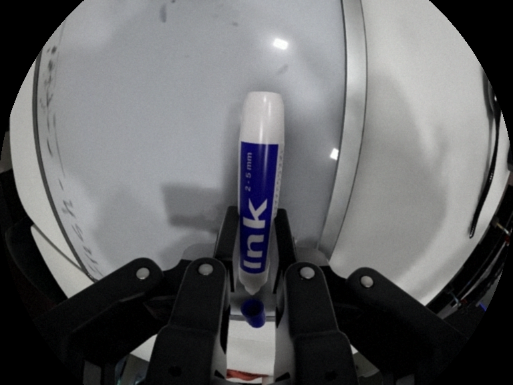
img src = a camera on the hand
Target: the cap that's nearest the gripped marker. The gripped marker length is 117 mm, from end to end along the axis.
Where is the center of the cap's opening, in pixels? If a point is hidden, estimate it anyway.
(252, 307)

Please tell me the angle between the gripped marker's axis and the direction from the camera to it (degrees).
33°

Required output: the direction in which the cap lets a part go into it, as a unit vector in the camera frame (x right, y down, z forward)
[0.15, 0.91, 0.40]

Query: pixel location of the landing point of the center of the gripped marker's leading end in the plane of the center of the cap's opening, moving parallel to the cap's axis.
(256, 307)

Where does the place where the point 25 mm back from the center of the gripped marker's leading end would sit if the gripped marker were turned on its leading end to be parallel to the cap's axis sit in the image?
(245, 270)

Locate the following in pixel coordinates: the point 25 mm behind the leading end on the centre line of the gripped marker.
(253, 270)

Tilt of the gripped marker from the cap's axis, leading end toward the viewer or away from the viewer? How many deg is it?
Away, 4°

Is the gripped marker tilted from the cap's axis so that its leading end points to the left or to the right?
Left

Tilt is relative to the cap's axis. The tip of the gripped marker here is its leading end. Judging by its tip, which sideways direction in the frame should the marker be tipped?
Right
